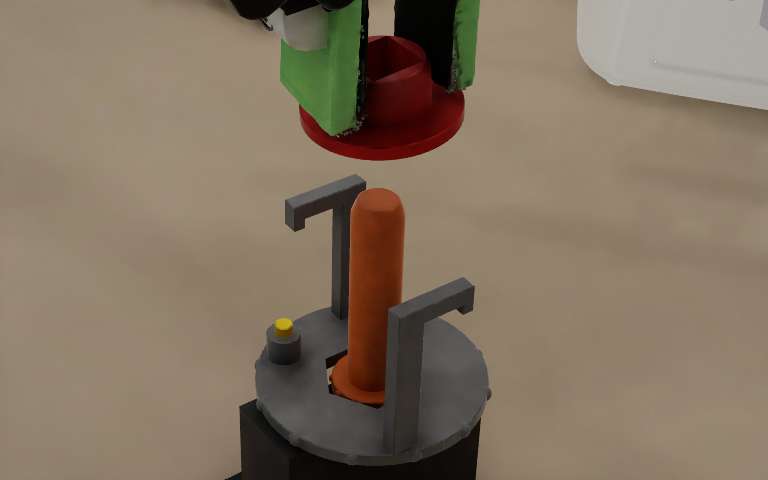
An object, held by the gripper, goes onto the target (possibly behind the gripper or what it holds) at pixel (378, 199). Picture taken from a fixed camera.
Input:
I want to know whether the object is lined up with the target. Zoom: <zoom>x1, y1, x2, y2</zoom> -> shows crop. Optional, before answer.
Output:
<zoom>220, 0, 490, 270</zoom>
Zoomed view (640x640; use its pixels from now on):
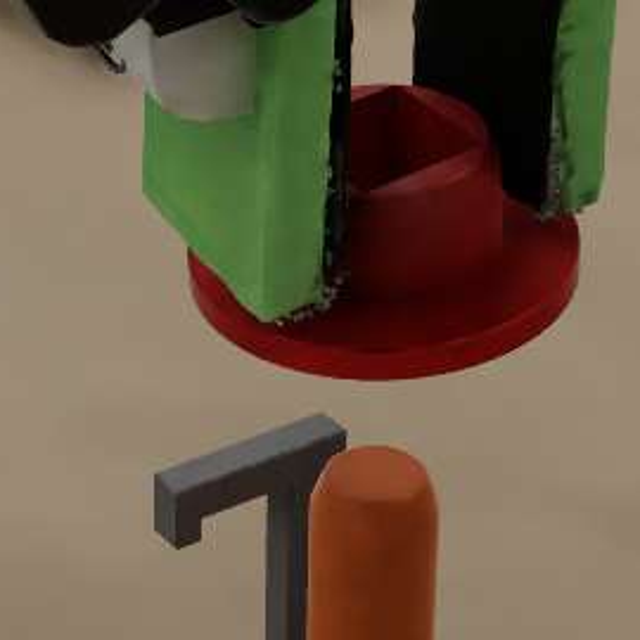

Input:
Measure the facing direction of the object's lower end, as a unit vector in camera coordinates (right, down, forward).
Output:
[0.03, 0.79, 0.61]

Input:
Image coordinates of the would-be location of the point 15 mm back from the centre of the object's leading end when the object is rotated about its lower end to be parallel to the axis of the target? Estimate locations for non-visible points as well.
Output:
(388, 143)

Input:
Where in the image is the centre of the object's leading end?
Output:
(384, 272)

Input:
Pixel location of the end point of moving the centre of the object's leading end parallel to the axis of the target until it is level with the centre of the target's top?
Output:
(377, 473)

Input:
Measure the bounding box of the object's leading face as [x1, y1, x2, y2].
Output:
[190, 168, 579, 384]

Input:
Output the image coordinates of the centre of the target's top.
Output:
(375, 472)

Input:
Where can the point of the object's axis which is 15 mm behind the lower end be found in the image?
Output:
(380, 146)

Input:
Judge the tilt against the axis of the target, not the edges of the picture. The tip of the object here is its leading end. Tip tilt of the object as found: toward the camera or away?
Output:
As found, the tip is tilted 2° away from the camera.

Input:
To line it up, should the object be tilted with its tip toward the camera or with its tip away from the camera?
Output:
Tilt it 2° with its tip toward the camera.

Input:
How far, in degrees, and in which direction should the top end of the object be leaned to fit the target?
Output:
3° to the right

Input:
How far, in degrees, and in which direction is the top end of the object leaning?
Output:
3° to the left

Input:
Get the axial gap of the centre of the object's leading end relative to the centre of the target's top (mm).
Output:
25.1 mm

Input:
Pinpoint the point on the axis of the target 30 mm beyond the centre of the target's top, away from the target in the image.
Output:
(383, 228)

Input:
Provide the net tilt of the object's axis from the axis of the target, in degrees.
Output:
4°
